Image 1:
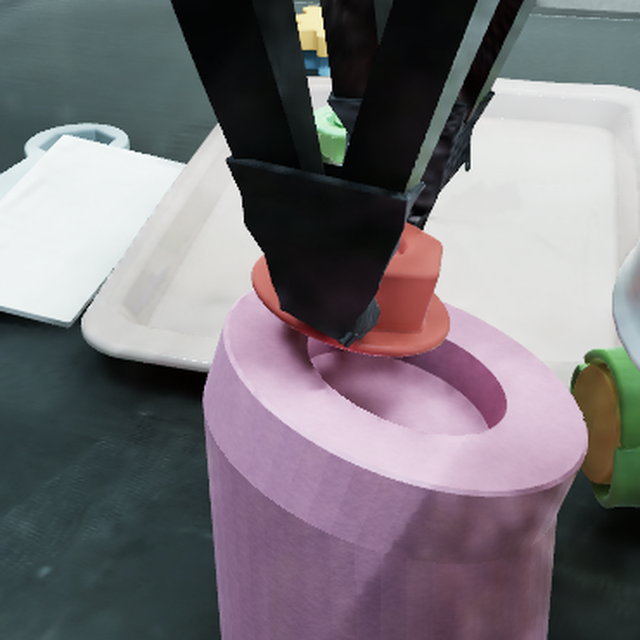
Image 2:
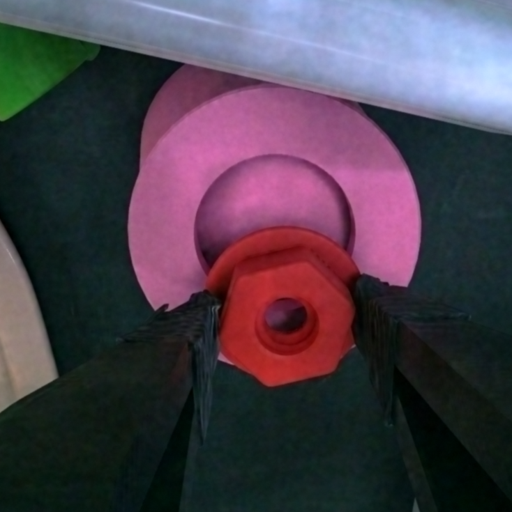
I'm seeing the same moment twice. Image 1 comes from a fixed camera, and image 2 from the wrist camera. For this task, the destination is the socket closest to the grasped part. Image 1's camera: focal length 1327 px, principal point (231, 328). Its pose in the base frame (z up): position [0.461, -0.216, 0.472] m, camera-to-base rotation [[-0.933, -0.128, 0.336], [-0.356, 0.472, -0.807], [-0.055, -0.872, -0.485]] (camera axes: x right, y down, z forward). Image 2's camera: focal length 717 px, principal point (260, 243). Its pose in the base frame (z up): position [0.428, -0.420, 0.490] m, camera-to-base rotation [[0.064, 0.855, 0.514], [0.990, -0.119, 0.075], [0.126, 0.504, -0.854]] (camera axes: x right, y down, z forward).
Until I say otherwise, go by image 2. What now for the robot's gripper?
Shift the grasped part 13.2 mm closer to the camera. Then slide it straight in.
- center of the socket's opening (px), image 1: (407, 371)
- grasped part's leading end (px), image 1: (349, 303)
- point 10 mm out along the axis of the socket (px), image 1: (426, 322)
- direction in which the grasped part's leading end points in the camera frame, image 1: [-0.23, 0.85, 0.48]
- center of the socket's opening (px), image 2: (274, 234)
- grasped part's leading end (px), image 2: (284, 303)
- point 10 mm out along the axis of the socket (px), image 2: (275, 245)
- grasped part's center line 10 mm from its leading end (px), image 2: (286, 320)
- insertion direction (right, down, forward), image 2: [-0.01, -0.24, 0.97]
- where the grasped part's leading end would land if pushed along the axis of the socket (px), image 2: (282, 291)
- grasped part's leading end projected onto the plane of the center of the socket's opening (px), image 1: (334, 343)
